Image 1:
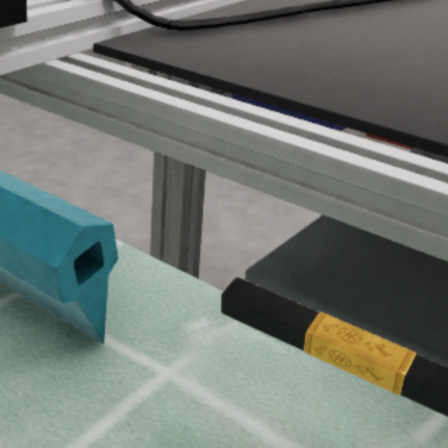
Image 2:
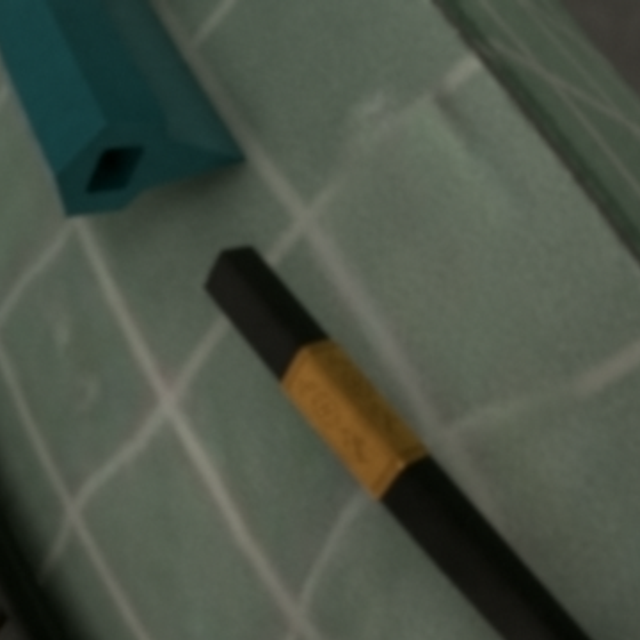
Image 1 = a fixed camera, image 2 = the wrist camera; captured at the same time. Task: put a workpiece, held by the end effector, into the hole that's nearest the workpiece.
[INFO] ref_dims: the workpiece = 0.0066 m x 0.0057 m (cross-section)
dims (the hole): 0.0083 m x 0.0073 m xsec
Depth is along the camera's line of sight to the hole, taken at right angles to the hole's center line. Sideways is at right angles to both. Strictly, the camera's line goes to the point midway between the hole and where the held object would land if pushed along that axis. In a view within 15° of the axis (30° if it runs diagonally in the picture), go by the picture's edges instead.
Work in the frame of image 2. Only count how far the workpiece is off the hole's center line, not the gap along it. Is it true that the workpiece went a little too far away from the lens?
No

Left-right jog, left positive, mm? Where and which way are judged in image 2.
6.2 mm

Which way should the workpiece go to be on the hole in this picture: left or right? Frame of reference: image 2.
left

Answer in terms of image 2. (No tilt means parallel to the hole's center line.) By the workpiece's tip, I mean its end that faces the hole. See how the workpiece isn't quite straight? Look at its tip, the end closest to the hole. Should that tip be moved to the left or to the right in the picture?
Right

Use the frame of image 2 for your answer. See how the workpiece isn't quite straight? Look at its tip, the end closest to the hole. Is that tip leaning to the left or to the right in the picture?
Left
